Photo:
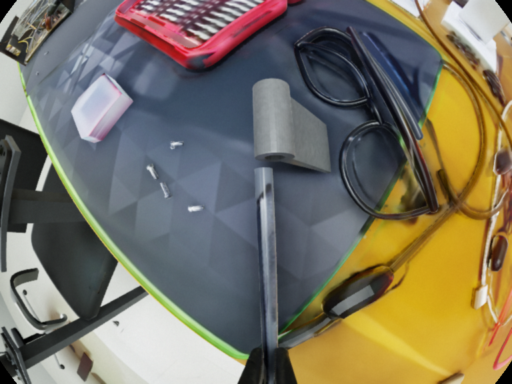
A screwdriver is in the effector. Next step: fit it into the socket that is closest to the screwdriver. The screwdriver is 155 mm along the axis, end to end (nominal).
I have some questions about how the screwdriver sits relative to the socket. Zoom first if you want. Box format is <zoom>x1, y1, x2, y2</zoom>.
<zoom>210, 150, 310, 250</zoom>
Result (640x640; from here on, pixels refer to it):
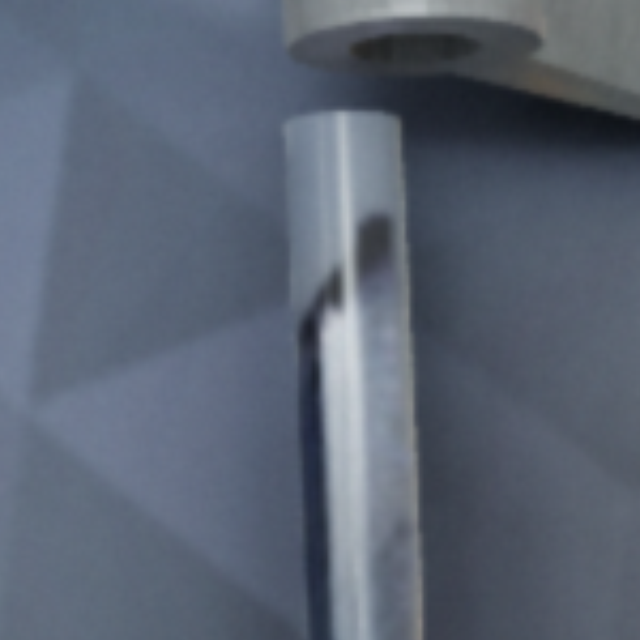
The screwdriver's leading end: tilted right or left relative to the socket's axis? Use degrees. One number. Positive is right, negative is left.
-1
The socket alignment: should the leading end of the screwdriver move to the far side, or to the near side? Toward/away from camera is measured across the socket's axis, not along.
Near side
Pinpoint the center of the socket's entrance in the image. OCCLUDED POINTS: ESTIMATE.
x=415, y=48
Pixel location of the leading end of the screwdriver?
x=341, y=121
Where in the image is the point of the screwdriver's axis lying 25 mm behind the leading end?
x=360, y=527
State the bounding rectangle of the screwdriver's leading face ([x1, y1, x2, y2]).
[284, 110, 399, 132]
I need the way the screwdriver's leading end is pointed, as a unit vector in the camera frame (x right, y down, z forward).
[-0.04, -1.00, 0.08]
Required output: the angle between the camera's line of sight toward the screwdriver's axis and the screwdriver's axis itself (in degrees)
79°
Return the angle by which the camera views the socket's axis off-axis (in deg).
77°
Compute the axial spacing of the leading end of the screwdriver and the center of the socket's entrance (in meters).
0.0036 m
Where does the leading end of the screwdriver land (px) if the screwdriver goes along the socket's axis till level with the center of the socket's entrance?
x=339, y=65
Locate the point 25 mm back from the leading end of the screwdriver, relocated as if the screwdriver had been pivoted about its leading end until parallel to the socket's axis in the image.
x=354, y=527
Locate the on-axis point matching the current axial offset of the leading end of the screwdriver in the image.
x=417, y=107
